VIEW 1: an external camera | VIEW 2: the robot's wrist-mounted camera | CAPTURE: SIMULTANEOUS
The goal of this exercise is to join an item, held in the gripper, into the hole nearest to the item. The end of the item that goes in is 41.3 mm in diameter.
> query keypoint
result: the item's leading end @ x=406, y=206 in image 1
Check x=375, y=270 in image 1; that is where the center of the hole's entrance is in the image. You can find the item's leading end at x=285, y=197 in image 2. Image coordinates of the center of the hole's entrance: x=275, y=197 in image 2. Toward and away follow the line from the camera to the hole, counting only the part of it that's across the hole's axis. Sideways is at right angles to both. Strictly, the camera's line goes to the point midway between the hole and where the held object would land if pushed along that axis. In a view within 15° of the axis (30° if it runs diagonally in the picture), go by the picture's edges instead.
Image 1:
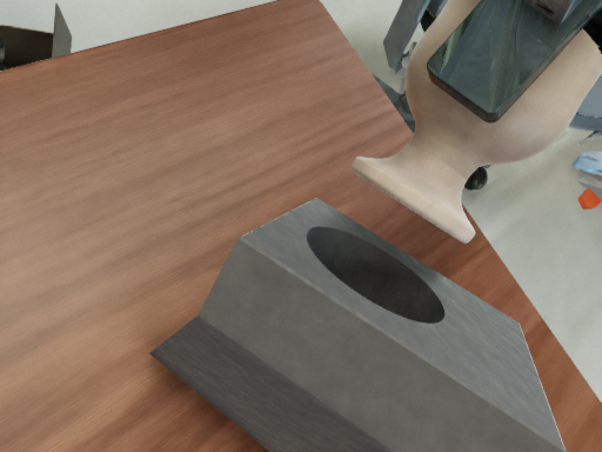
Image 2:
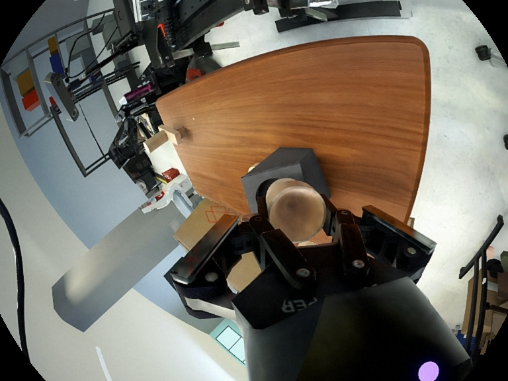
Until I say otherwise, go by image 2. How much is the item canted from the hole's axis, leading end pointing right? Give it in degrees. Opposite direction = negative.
-10

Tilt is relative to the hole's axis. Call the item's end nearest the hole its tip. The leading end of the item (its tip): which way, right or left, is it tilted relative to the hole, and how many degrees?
Left, 10°

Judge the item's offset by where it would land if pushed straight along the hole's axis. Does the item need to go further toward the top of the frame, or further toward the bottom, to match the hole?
Further toward the bottom

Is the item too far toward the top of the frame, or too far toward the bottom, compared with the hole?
Too far toward the top

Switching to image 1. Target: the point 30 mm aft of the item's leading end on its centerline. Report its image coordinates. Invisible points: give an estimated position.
x=465, y=119

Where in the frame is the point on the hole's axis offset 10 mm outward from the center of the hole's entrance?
x=394, y=241

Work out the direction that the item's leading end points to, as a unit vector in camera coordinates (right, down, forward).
[-0.54, 0.83, 0.14]

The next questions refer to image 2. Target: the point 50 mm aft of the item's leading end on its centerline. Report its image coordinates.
x=295, y=212

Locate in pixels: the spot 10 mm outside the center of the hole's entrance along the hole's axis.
x=274, y=200

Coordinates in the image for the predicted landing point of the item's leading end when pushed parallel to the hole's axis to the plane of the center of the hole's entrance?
x=286, y=193

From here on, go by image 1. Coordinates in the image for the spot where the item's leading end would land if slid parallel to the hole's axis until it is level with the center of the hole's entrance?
x=375, y=254
